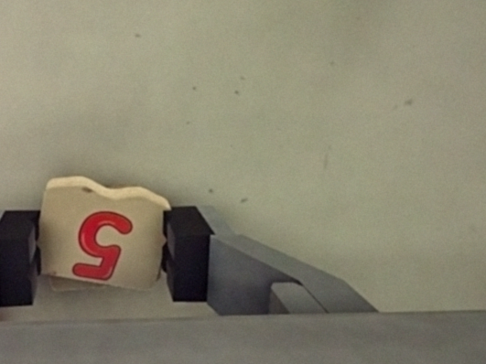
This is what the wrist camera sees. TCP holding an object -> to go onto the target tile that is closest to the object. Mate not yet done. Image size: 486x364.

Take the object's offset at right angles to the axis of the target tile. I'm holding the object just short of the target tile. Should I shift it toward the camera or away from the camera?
I should shift it away from the camera.

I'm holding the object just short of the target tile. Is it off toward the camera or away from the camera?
It's off toward the camera.

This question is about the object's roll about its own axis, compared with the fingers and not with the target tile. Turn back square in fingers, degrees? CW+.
-12.2°

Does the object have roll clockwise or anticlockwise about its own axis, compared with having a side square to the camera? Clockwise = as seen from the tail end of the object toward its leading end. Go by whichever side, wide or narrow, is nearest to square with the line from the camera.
Clockwise

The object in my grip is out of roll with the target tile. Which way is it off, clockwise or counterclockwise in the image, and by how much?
Clockwise, by 16.8°.

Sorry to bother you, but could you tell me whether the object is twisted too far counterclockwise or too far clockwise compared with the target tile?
Clockwise

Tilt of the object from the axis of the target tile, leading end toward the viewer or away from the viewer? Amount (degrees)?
Toward, 0.6°
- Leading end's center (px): (101, 226)
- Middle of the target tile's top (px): (102, 246)
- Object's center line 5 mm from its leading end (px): (101, 235)
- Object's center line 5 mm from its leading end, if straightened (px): (101, 235)
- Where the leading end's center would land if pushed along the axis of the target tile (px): (101, 220)
